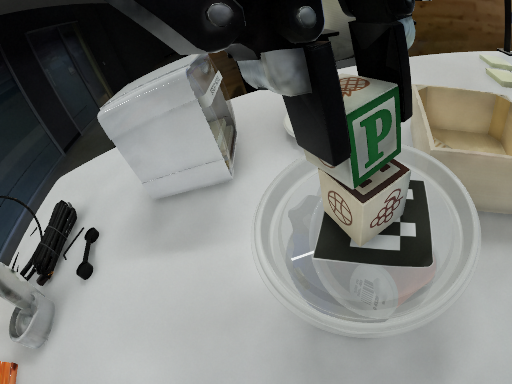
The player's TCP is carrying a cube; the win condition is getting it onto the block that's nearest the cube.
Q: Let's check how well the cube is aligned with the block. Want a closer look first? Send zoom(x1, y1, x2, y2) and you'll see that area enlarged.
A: zoom(270, 70, 450, 250)
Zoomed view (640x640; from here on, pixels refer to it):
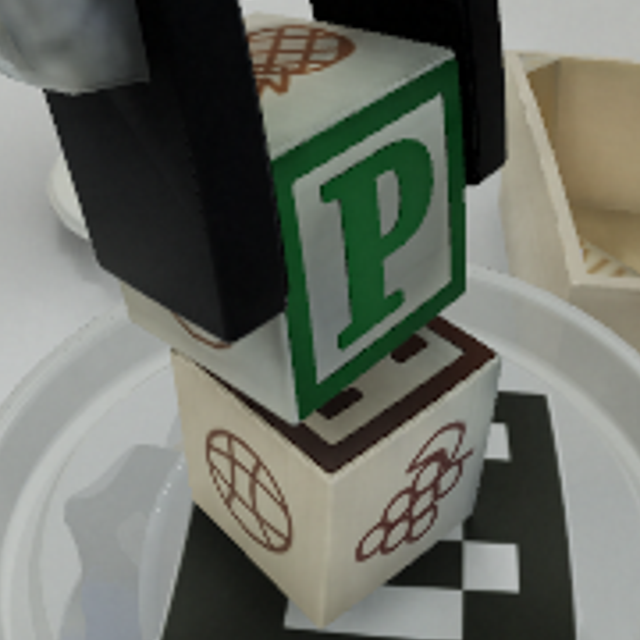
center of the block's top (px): [335, 347]
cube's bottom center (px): [296, 306]
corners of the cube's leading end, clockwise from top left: [126, 320], [293, 216], [469, 294], [296, 431]
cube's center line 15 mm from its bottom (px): [279, 194]
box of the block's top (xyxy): [164, 247, 507, 482]
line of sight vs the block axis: 50°
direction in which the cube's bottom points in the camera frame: [0.34, 0.71, 0.61]
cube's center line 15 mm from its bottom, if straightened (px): [289, 195]
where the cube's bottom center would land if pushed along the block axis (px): [297, 337]
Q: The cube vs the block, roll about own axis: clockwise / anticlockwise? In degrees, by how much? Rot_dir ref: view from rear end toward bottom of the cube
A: 3° anticlockwise
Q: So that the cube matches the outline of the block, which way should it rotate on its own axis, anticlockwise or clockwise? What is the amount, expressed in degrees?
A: 3° clockwise
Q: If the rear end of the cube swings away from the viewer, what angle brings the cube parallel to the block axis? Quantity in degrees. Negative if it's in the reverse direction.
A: -1
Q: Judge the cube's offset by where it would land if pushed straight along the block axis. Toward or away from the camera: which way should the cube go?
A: Toward the camera
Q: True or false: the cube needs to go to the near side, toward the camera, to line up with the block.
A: True
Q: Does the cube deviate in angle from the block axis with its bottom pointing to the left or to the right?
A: right
